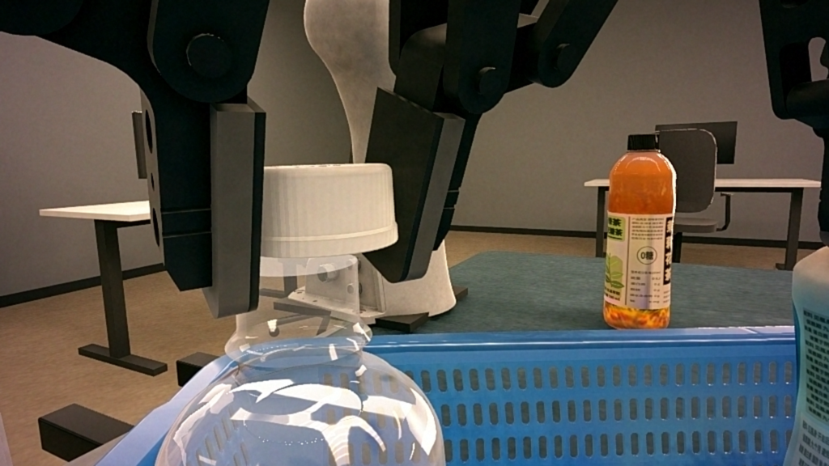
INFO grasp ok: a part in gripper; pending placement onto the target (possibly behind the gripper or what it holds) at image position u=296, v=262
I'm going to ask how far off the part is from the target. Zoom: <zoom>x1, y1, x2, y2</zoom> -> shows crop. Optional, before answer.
<zoom>190, 110, 500, 420</zoom>
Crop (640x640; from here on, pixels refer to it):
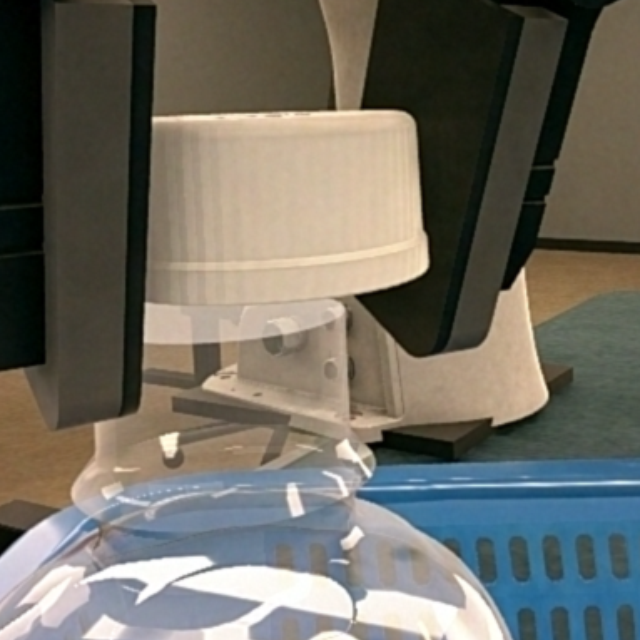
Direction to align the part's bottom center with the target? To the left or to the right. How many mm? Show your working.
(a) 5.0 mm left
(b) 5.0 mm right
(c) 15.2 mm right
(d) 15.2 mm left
Bottom at (270,272), target at (219,314)
Gap along the axis ≈ 4.6 mm
Pushed straight on, it lands at (272,319)
Its miss has a component of 52.1 px to the right
Scale that way ≈ 10.43 px/mm
Offset = 52.1 / 10.43 = 5.0 mm
=> a
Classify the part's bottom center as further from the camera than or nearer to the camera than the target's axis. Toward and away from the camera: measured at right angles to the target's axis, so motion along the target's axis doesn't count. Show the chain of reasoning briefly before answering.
Bottom at (270,272), target at (219,314)
Gap along the axis ≈ 4.6 mm
Pushed straight on, it lands at (272,319)
Its miss has a component of 8.4 px nearer to the camera
Scale that way ≈ 2.03 px/mm
Offset = 8.4 / 2.03 = 4.1 mm
=> Nearer
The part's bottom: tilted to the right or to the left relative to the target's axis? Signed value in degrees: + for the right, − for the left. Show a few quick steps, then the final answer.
Bottom at (270,272)
10 mm back along its center line: (263,168)
If it were straight, that would be at (265,168)
The difference has a component of 1.4 px to the left
At about 10.78 px/mm, that's 1.4 / 10.78 = 0.1 mm
Its tail end leans asin(0.1 / 10) = 1° that way, so its bottom points to the right
=> +1
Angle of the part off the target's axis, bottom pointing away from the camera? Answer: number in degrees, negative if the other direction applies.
+1
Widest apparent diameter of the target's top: 256 px
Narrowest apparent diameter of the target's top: 49 px
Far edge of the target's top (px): (221,292)
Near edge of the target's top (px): (217,342)
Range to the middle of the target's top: 10.1 cm
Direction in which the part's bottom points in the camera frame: [0.03, 0.99, 0.16]
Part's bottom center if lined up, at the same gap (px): (217,269)
